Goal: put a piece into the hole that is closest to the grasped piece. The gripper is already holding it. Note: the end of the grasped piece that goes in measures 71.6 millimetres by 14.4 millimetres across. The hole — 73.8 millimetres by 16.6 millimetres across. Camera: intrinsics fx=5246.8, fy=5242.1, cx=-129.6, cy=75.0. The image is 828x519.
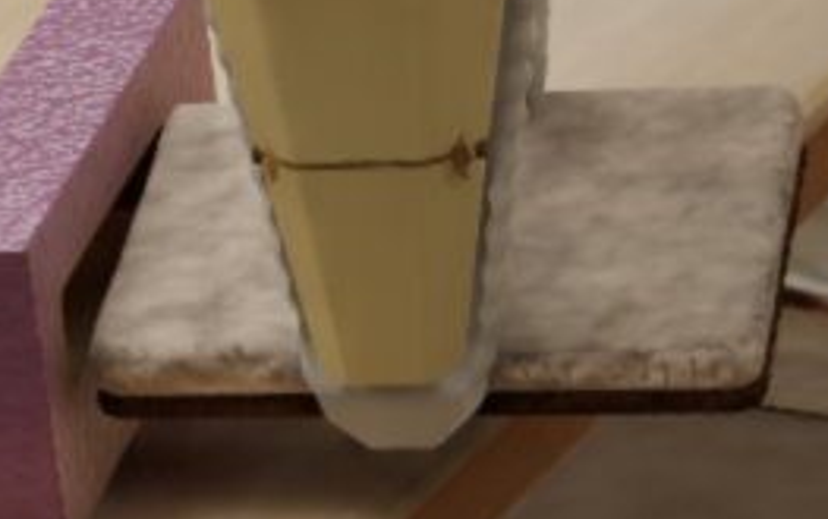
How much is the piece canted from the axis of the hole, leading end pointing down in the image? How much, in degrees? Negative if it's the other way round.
0.2
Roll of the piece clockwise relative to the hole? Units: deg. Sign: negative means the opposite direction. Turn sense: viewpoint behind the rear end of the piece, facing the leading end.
-11.8
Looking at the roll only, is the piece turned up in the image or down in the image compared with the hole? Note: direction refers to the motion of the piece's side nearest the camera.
down
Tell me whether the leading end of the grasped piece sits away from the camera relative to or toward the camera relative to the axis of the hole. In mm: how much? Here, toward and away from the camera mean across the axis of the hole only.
toward, 2 mm
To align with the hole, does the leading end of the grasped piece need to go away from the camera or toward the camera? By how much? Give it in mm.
away, 2 mm
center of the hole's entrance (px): (120, 248)
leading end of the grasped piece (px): (128, 257)
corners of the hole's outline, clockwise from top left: (165, 114), (177, 205), (72, 391), (58, 294)
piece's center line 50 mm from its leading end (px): (433, 250)
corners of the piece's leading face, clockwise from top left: (161, 105), (173, 170), (93, 417), (79, 350)
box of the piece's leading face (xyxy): [79, 105, 173, 417]
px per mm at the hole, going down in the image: 6.2
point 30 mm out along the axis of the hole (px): (301, 244)
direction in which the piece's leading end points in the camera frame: [-0.95, 0.03, 0.30]
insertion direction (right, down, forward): [-0.95, 0.03, 0.31]
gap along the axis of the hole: 2 mm
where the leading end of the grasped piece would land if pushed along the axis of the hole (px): (117, 257)
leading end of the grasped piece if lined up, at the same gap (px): (131, 247)
